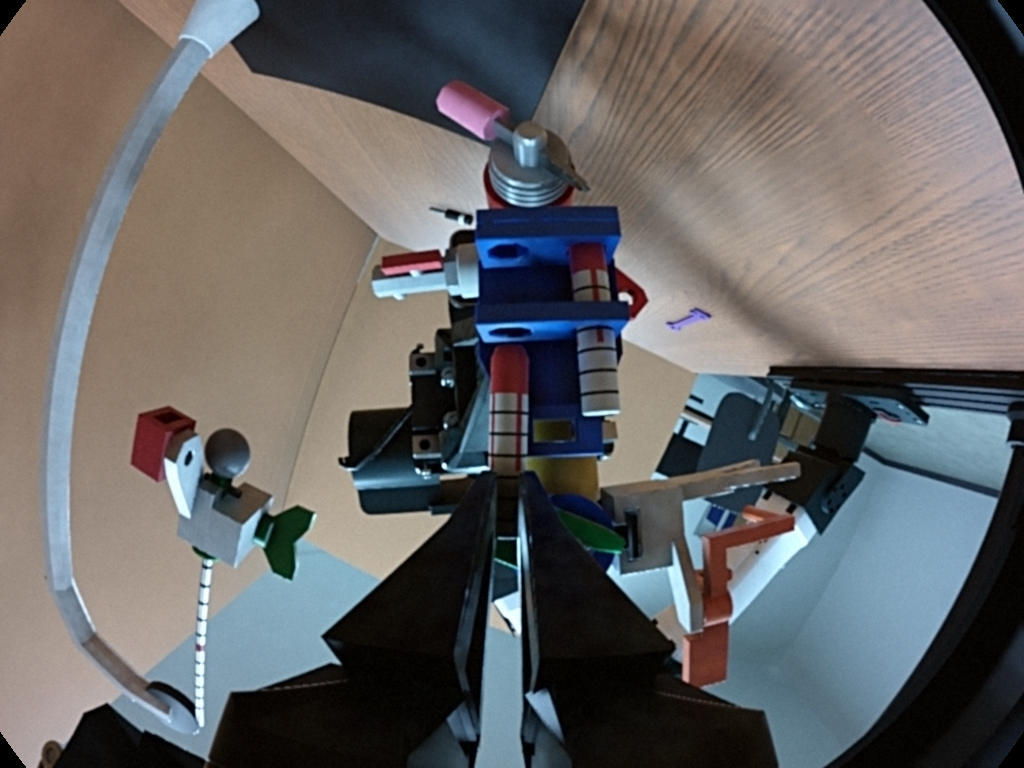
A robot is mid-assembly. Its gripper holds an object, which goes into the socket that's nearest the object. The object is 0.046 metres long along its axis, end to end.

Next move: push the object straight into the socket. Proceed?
No. Tilt the object's tail end 4 degrees right, pivoting on its leading end. Shift the object 3.0 mm closer to the camera. Then push it straight in.

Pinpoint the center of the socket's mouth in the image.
[510, 332]

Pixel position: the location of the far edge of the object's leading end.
[510, 350]

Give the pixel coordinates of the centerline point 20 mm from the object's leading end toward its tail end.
[508, 428]

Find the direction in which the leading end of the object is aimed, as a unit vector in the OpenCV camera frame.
[0.02, -0.99, 0.13]

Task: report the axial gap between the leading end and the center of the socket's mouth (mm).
2.9

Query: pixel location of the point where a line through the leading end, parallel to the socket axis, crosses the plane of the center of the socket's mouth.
[509, 335]
